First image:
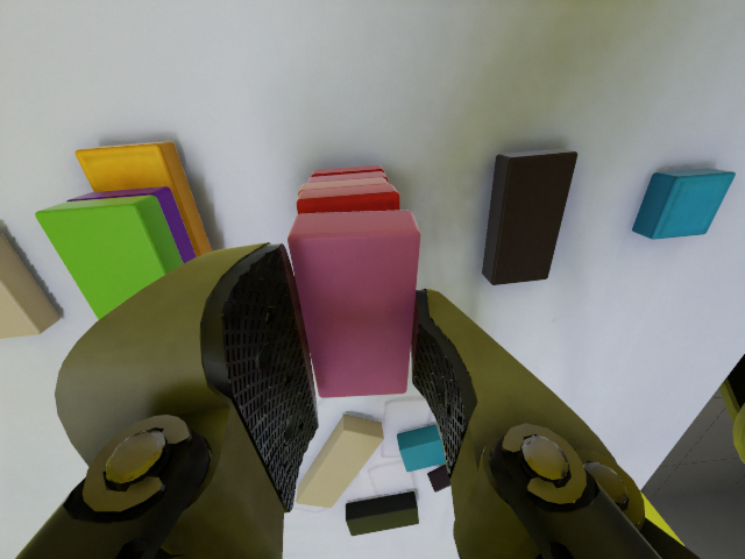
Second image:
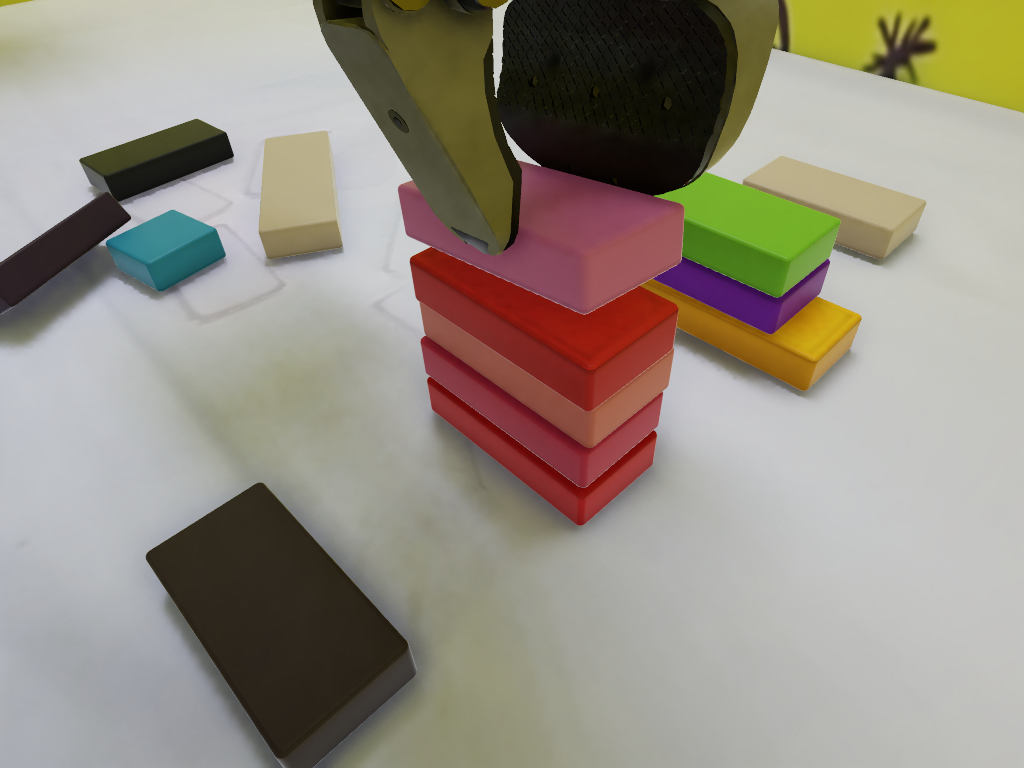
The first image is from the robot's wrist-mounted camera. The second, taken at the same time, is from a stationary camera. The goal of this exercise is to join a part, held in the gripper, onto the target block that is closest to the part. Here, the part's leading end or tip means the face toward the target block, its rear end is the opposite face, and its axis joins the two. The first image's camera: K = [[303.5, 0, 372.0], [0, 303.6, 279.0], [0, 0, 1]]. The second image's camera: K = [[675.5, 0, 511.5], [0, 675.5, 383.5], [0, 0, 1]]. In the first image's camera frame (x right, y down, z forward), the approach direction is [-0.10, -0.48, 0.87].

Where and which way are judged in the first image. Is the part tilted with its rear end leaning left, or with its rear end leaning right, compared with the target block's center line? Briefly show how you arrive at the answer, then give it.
Leading end at [358, 302]
10 mm back along its center line: [359, 326]
If it were straight, that would be at [361, 322]
The difference has a component of 2.2 px left
At about 3.63 px/mm, that's 2.2 / 3.63 = 0.6 mm
Its rear end leans asin(0.6 / 10) = 3° that way, so its leading end points right
Answer: Left
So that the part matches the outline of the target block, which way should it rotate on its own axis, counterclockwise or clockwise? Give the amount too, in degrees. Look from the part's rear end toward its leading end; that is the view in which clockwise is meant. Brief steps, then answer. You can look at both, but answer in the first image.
Across its leading end, its midline runs from [310, 304] to [406, 300]
Matched to the target block, that would run from [311, 306] to [406, 299]
So it's rolled about 2° clockwise
Answer: 2° counterclockwise
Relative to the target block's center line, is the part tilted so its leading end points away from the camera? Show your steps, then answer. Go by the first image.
Leading end at [358, 302]
10 mm back along its center line: [359, 326]
If it were straight, that would be at [361, 322]
The difference has a component of 3.6 px away from the camera
At about 2.92 px/mm, that's 3.6 / 2.92 = 1.2 mm
Its rear end leans asin(1.2 / 10) = 7° that way, so its leading end points toward the camera
Answer: No
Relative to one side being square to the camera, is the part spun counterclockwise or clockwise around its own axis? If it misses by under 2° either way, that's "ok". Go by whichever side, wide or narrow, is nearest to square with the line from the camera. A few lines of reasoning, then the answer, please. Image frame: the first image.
Across its leading end, its midline runs from [310, 304] to [406, 300]
Square to the camera, that would run from [310, 304] to [406, 301]
So it's rolled about 1° counterclockwise
Answer: ok
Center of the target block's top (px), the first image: [356, 288]
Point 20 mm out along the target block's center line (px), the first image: [361, 325]
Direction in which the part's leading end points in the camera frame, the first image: [-0.05, -0.59, 0.81]
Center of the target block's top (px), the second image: [536, 279]
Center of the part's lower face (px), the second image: [532, 249]
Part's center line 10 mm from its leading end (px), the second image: [529, 205]
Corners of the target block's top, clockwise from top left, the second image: [404, 256], [495, 211], [684, 304], [590, 371]
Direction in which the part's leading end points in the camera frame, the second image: [0.09, 0.81, 0.58]
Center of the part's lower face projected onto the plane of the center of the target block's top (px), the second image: [533, 278]
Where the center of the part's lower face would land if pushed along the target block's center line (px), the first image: [357, 289]
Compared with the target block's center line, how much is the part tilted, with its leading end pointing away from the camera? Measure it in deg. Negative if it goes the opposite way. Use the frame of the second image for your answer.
-8
